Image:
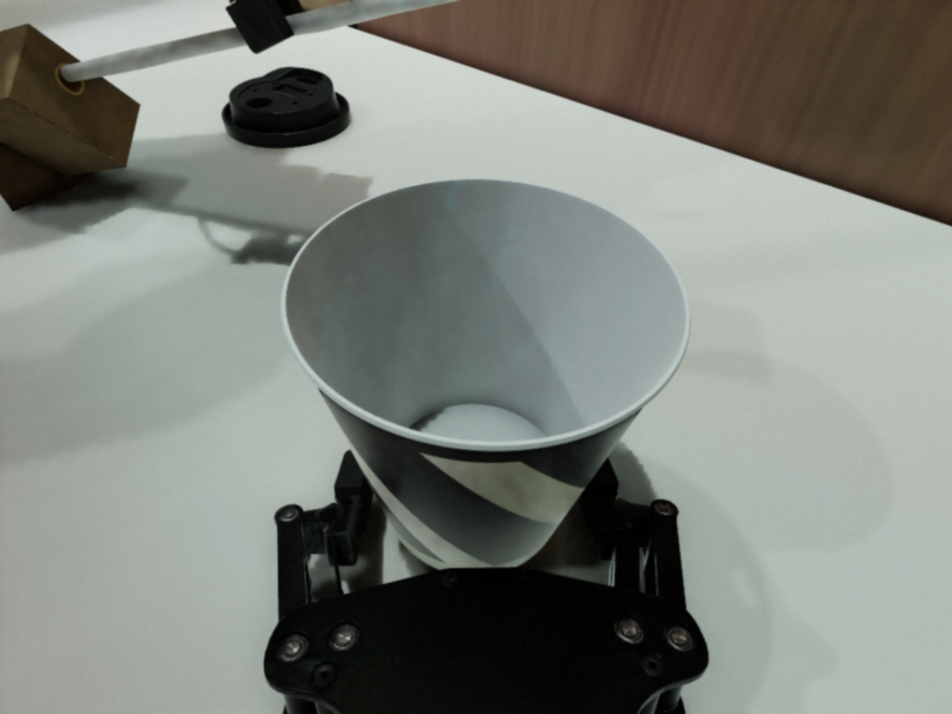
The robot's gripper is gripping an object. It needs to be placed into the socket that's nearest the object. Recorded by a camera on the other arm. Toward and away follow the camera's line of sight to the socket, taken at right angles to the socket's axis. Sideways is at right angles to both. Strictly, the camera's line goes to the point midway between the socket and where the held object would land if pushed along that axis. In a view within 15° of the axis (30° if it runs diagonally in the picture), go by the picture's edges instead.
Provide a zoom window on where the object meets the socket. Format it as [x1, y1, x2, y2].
[20, 20, 120, 120]
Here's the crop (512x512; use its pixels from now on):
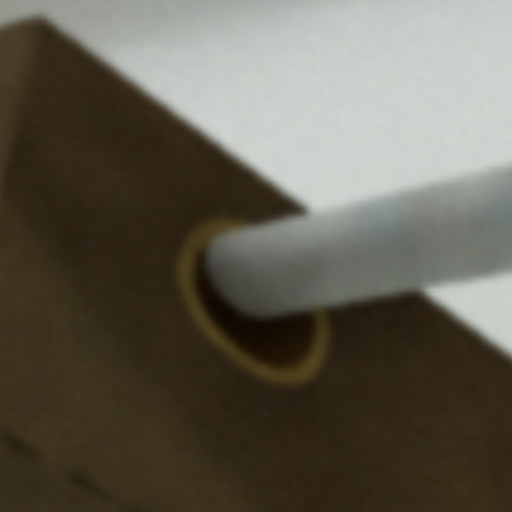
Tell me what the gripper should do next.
Shift the object 0.0023 m down in the image. Then slide it straight in.
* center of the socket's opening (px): (257, 302)
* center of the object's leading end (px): (248, 275)
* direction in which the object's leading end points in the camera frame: [-0.95, -0.02, 0.31]
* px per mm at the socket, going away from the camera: 9.0
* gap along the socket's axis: 0.0005 m
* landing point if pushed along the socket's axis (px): (244, 275)
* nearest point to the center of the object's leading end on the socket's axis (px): (260, 301)
